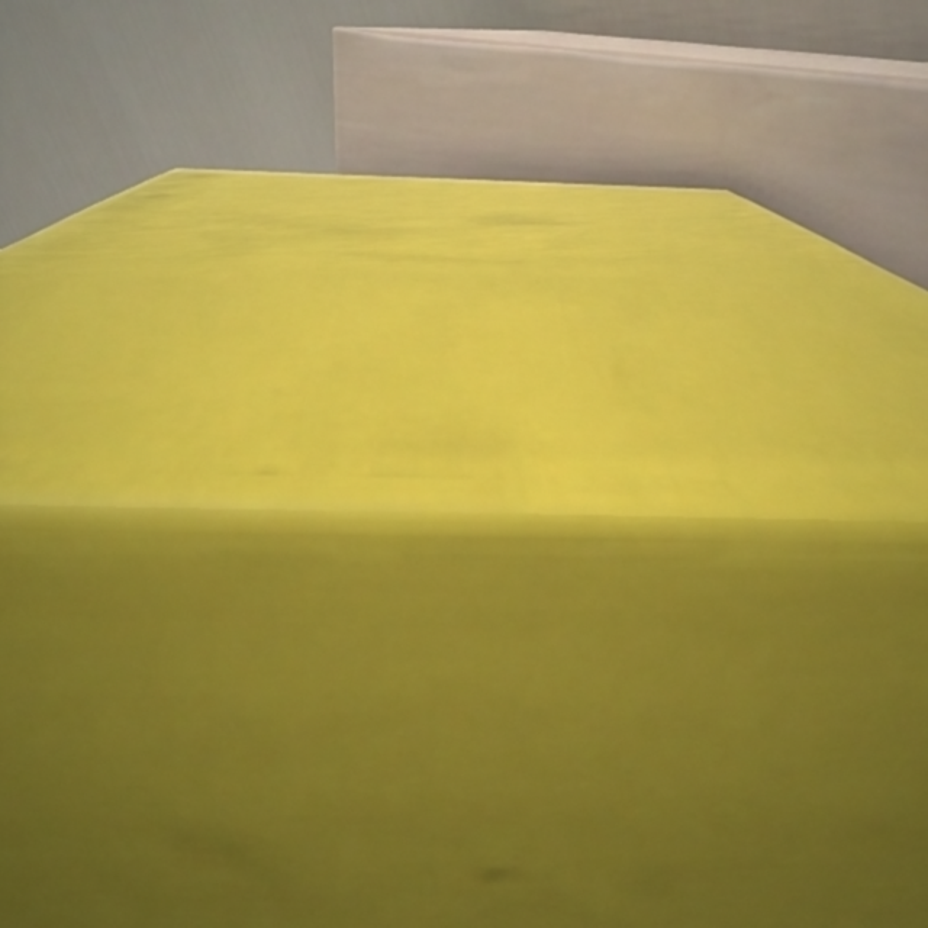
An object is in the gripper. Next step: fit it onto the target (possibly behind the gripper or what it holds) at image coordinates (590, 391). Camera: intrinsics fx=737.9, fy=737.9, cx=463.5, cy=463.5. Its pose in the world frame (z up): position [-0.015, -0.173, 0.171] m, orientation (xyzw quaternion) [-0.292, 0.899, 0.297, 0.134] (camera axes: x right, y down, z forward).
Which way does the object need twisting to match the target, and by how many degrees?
Clockwise, 2°
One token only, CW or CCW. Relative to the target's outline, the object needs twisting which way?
CW
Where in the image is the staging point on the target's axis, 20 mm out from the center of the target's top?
[541, 457]
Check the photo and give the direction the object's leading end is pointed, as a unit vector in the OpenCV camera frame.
[-0.03, -0.49, 0.87]
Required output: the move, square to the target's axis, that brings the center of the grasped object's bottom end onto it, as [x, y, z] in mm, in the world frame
[-11.3, -7.3, 0.0]
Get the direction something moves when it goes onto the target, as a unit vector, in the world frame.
[0.00, 0.00, -1.00]
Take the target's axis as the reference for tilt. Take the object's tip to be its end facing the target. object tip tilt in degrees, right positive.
-26
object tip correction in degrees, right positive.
26
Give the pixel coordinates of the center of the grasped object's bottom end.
[447, 430]
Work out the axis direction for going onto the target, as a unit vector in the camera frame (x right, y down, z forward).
[0.42, -0.46, 0.79]
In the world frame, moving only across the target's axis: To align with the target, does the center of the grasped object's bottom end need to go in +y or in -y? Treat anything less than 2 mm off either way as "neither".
-y
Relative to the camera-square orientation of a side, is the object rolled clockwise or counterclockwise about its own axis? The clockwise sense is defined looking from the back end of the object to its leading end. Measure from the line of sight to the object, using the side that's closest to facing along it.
clockwise
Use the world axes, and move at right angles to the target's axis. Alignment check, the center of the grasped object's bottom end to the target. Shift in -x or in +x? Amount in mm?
-x, 11 mm
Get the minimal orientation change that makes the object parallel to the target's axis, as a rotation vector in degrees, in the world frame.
[-13, 23, 0]
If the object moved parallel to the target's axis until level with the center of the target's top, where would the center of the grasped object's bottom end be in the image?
[498, 380]
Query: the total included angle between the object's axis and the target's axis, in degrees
26°
